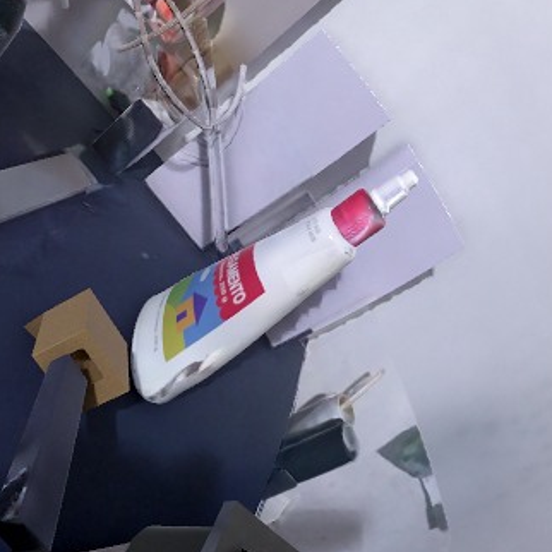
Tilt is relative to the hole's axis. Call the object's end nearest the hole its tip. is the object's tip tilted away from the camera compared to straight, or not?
yes

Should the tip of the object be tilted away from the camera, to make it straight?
No

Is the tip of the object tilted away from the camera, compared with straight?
Yes

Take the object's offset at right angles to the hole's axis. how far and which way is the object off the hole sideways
5 mm left

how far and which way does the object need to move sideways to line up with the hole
5 mm right

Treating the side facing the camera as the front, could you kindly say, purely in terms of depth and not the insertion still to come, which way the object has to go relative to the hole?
Toward the back

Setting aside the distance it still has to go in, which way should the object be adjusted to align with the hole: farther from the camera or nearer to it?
Farther

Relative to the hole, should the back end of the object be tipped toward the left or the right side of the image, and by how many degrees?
Toward the right side, 3.5 degrees

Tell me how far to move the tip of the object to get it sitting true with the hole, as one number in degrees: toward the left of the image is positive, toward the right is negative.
3.5°
